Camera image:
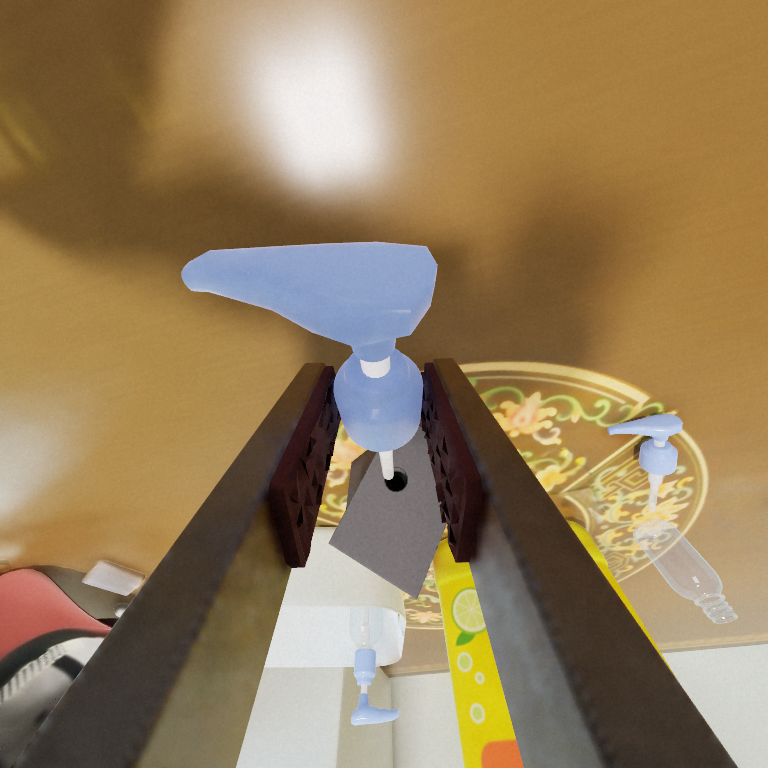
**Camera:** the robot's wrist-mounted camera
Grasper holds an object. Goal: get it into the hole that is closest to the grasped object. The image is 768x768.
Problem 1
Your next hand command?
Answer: Swing the object's rear end 8.9 degrees toward the bottom of the picture, pivoting on its leading end. Shift the object 3.4 mm right. Then push it straight in.

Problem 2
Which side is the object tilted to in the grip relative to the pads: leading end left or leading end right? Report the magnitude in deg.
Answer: right, 1.1 degrees

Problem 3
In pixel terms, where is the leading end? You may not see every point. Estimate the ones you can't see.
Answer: [388, 474]

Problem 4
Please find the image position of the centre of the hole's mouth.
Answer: [396, 479]

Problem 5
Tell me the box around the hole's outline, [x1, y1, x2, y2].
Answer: [384, 467, 407, 491]

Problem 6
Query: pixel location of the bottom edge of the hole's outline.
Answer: [396, 491]

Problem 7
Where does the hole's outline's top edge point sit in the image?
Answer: [395, 467]

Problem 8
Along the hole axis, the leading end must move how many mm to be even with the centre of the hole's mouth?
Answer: Hard to tell when looking along the axis: roughly 17 to 33 mm. A side view would settle it.

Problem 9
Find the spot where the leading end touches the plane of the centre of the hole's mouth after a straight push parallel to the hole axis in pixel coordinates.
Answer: [389, 480]
